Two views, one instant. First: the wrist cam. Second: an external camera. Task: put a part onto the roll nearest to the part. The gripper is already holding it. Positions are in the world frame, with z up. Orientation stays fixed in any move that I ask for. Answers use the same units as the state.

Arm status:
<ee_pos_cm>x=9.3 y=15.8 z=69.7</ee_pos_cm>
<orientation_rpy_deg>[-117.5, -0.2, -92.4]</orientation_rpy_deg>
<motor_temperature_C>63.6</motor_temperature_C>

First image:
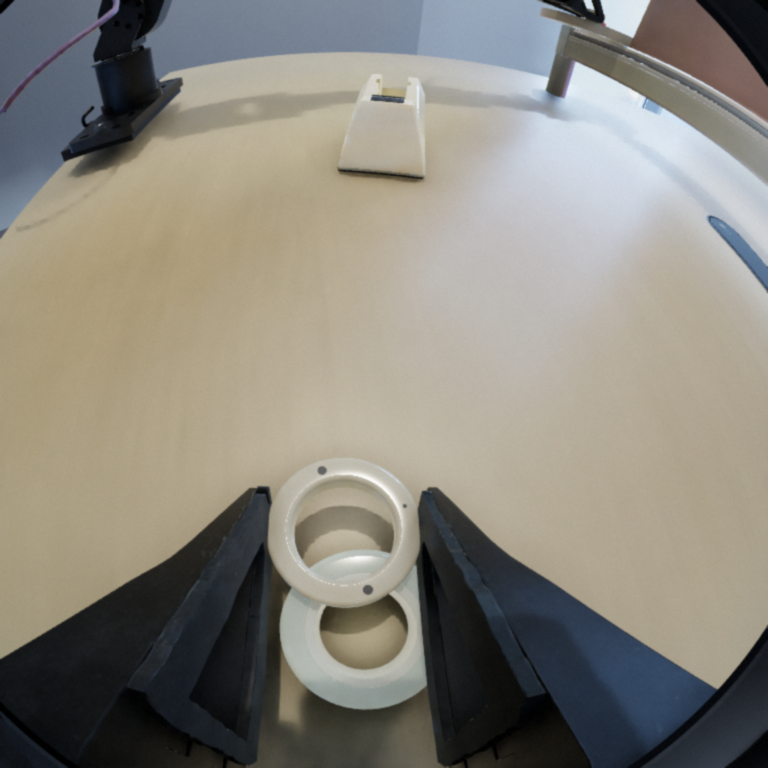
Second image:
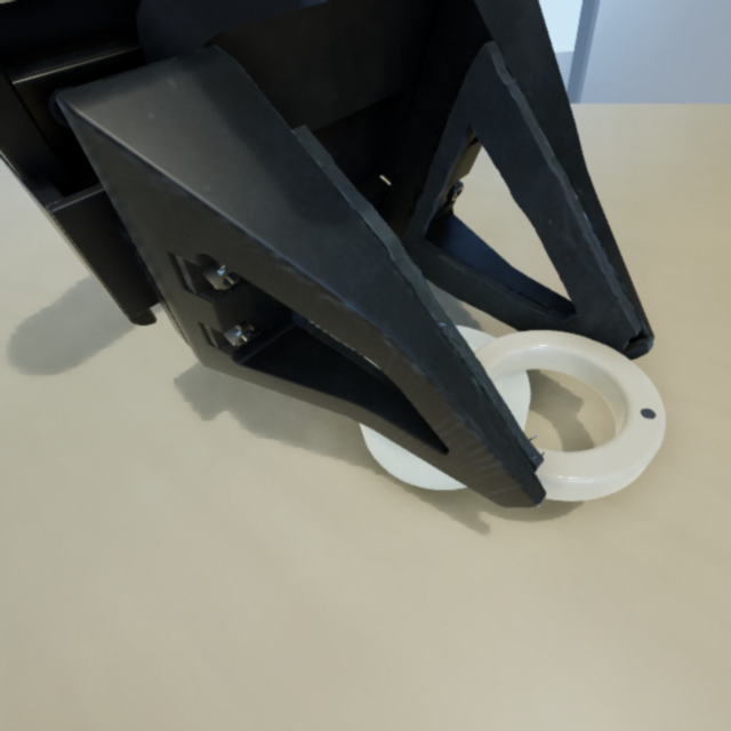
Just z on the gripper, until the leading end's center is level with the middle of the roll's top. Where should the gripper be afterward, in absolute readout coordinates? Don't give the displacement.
x=9.3 y=15.8 z=69.6
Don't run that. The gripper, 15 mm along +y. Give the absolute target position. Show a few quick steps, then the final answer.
Now at x=9.3 y=15.8 z=69.7
Move by x=0.0 y=1.5 z=0.0
x: 9.3 + 0.0 = 9.3
y: 15.8 + 1.5 = 17.3
z: 69.7 + 0.0 = 69.7
So: x=9.3 y=17.3 z=69.7
